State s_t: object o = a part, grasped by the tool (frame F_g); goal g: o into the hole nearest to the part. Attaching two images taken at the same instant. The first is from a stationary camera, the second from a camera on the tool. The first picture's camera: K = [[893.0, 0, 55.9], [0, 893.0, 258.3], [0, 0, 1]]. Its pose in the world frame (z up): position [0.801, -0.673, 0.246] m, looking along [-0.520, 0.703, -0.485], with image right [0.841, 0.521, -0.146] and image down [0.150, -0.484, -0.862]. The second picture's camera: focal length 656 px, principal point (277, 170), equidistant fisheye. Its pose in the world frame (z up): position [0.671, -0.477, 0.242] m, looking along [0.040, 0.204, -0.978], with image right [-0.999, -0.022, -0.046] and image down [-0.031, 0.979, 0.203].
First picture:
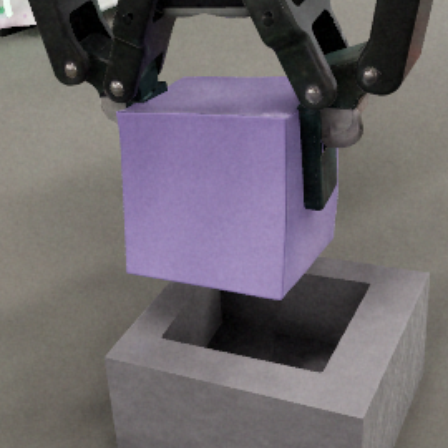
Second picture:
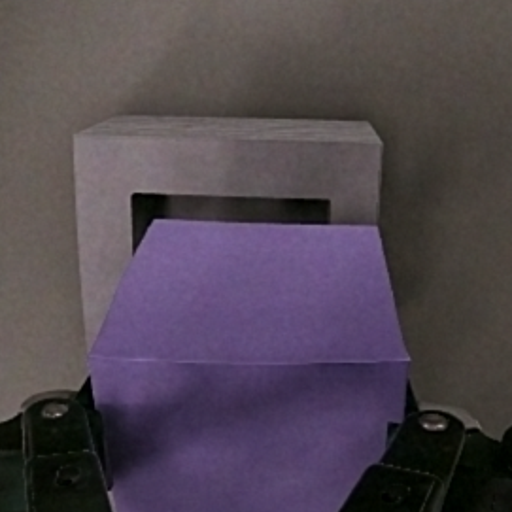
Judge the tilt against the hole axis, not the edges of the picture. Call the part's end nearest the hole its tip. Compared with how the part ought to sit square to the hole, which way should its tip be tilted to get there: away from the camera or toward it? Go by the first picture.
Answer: Away from the camera
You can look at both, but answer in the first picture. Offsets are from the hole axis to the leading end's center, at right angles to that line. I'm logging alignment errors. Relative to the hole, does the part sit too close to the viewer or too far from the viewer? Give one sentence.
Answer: It sits too far from the viewer.
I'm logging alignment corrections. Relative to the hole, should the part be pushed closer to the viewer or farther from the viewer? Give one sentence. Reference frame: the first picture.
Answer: It should be pushed closer to the viewer.
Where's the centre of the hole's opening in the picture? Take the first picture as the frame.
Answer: (265, 311)
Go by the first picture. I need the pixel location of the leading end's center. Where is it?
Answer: (230, 256)
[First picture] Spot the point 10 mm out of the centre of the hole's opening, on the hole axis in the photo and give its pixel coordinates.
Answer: (265, 289)
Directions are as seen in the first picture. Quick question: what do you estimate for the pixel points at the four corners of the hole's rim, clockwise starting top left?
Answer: (219, 259), (371, 283), (322, 373), (156, 337)
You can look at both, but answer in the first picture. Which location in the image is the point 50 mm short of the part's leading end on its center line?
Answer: (230, 128)
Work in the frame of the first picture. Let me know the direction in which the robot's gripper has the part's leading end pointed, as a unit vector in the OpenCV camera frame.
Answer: [0.08, 0.92, 0.40]
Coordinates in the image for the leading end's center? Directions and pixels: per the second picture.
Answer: (265, 316)
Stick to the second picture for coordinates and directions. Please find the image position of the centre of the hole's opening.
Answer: (230, 288)
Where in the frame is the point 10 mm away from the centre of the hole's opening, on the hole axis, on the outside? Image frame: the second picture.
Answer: (226, 300)
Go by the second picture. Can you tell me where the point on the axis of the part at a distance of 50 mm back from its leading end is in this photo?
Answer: (251, 434)
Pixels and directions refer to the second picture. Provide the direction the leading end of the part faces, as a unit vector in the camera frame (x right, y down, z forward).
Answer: [0.05, -0.32, 0.95]
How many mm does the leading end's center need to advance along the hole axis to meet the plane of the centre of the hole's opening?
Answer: 22.8 mm
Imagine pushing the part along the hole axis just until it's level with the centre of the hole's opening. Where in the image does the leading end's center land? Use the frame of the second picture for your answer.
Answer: (270, 286)
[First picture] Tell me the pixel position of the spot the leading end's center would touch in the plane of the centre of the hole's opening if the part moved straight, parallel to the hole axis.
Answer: (233, 306)
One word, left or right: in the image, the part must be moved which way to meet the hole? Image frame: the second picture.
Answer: left
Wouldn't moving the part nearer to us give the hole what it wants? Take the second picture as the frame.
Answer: No
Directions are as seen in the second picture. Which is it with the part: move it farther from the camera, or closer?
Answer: Move it farther from the camera, 3.6 mm.
